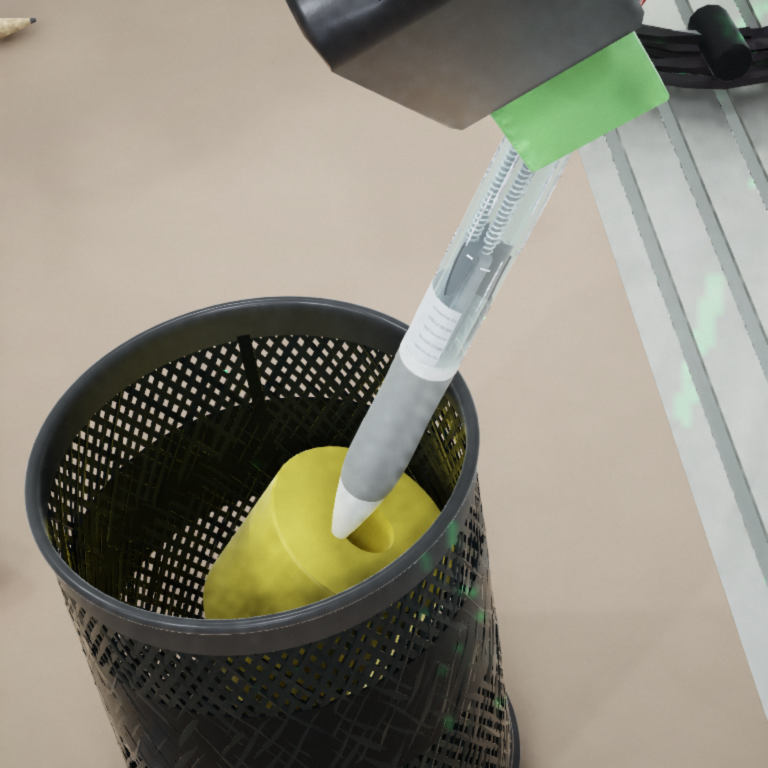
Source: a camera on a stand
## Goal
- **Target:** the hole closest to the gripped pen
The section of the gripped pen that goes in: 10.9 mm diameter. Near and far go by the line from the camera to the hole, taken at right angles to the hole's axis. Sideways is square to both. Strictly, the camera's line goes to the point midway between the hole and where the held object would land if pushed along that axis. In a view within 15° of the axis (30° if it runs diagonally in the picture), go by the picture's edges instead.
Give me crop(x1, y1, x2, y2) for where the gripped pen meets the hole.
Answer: crop(250, 380, 500, 630)
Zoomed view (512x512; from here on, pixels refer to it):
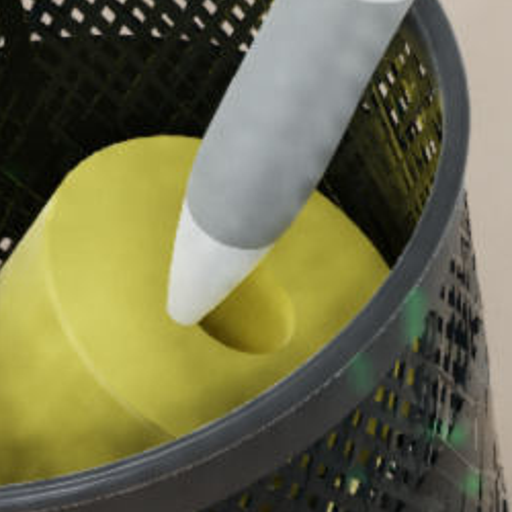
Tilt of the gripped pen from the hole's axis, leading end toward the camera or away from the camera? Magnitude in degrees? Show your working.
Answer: If it were straight, the gripped pen would be seen about 47° from end-on
It's seen about 41° from end-on
Its rear end leans 47 - 41 = 6° toward the camera, so its leading end points away from the camera
Answer: away, 6°
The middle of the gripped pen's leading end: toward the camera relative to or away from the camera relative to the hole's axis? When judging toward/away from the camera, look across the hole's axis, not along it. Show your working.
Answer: Leading end at (183, 311), hole at (237, 301)
Gap along the axis ≈ 2.8 mm
Pushed straight in, it lands at (170, 329)
Its miss has a component of 63.6 px toward the camera
Scale that way ≈ 7.32 px/mm
Offset = 63.6 / 7.32 = 8.7 mm
Answer: toward
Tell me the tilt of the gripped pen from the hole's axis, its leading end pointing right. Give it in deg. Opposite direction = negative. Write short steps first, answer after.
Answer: Leading end at (183, 311)
30 mm back along its center line: (287, 108)
If it were straight, that would be at (334, 113)
The difference has a component of 40.5 px left
At about 11.44 px/mm, that's 40.5 / 11.44 = 3.5 mm
Its rear end leans asin(3.5 / 30) = 7° that way, so its leading end points right
Answer: 7
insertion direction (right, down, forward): [-0.46, 0.63, 0.63]
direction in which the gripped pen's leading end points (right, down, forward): [-0.32, 0.64, 0.70]
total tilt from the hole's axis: 9°
